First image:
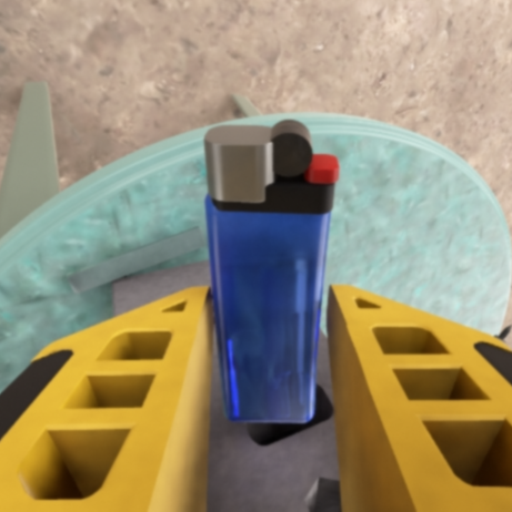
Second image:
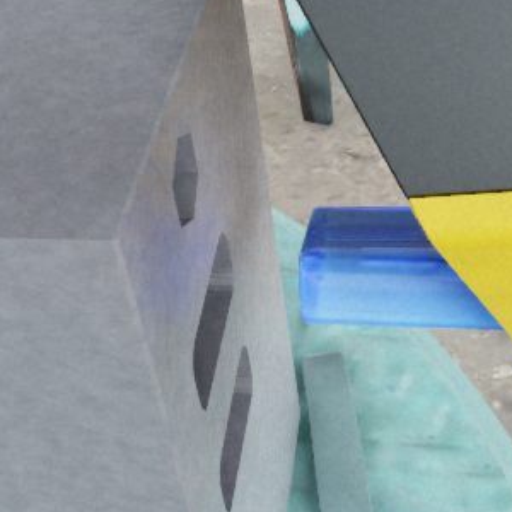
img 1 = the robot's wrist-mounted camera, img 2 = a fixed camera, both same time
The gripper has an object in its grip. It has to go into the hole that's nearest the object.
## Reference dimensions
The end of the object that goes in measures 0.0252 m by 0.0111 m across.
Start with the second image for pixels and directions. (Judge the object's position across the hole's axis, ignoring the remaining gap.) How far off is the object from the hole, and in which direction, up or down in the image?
8 mm up
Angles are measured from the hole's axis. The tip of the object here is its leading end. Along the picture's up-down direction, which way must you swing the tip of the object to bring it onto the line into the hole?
Upward
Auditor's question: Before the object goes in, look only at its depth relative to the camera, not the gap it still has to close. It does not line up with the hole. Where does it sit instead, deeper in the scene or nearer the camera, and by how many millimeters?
Deeper in the scene, 3 mm
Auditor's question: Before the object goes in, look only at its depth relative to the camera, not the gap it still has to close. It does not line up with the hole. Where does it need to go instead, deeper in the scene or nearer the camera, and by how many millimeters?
Nearer the camera, 3 mm
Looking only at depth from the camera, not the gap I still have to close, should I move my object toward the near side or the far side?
Toward the near side.
